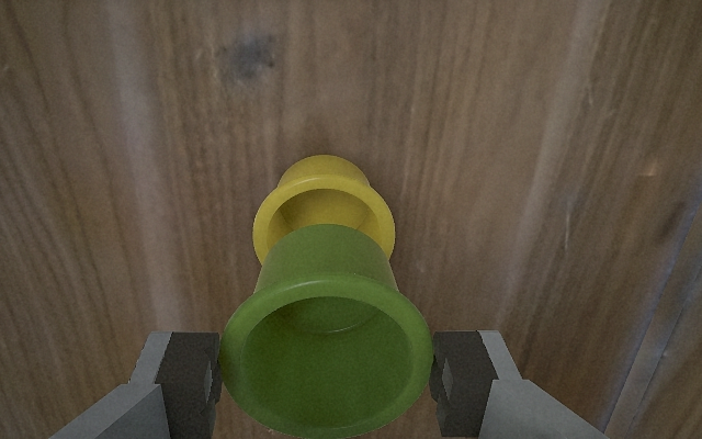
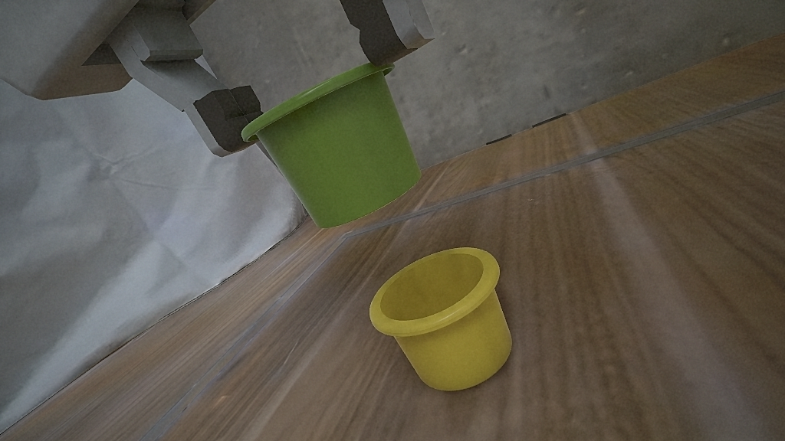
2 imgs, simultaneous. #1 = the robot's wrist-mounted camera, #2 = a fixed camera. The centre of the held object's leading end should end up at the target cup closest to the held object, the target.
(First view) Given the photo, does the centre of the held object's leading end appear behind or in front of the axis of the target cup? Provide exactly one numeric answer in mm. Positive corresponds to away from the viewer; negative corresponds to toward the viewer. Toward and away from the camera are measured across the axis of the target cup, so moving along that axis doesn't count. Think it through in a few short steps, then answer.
The first view: leading end at (326, 280), target cup at (324, 241)
The second view: leading end at (369, 198), target cup at (429, 282)
Let g be the gap along the axis, d the offset away from the first view's camera, and s the offset to the right in the first view
s ≈ 0.5 mm
In the first view it looks 11.8 mm out along the axis: 0.53 g + 0.85 d = 11.8
In the second view it looks 33.8 mm out along the axis: 0.89 g + 0.4 d + 0.19 s = 33.8
Solving: g = 43.9 mm, d = -13.5 mm
Final answer: -13.5
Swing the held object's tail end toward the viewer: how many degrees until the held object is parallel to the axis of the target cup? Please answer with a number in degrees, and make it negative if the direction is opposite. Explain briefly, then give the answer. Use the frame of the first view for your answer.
If it were straight, the held object would be seen about 36° from end-on
It's seen about 35° from end-on
Its tail end leans 36 - 35 = 1° toward the viewer, so its leading end points away from the viewer
Final answer: -1
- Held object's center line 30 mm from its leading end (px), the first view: (327, 349)
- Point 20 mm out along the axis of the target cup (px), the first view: (324, 271)
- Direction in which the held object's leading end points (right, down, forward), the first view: [-0.05, -0.47, 0.88]
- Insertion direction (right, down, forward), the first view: [-0.05, -0.49, 0.87]
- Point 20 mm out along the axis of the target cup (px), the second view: (409, 240)
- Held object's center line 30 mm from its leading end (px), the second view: (326, 115)
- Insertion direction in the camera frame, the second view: [0.42, 0.87, 0.26]
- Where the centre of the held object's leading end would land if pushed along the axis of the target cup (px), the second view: (420, 302)
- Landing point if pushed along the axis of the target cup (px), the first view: (325, 211)
